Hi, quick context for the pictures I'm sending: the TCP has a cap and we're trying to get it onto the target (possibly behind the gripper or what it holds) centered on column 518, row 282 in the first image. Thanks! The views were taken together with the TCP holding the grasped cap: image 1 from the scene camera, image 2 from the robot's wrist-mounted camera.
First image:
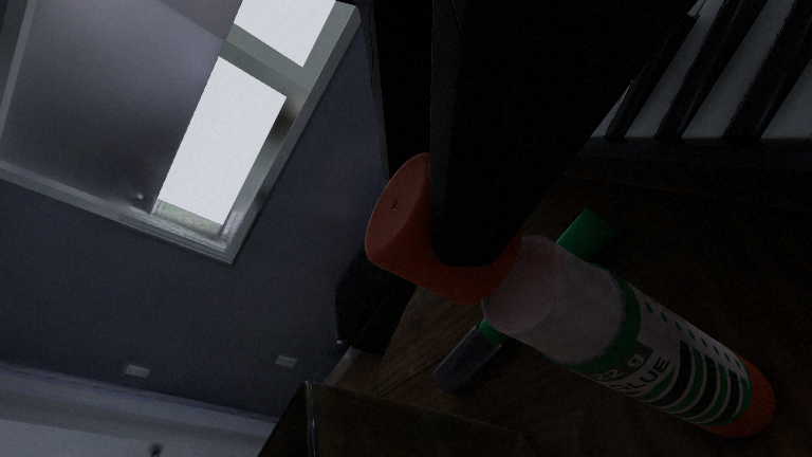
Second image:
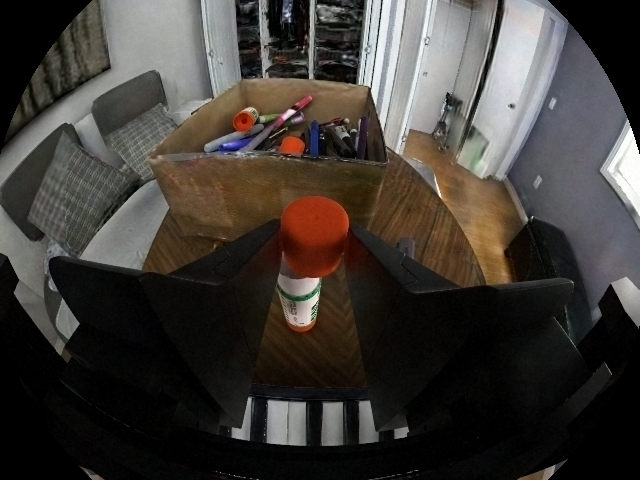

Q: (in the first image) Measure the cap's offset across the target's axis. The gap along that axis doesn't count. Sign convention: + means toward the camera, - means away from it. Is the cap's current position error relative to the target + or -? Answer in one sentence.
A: The error is -.

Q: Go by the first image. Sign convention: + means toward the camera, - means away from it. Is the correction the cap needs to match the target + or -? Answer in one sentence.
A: The correction is +.

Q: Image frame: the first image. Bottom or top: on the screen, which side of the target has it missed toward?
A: top

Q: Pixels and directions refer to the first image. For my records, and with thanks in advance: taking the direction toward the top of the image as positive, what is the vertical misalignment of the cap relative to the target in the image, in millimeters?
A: +1.9 mm
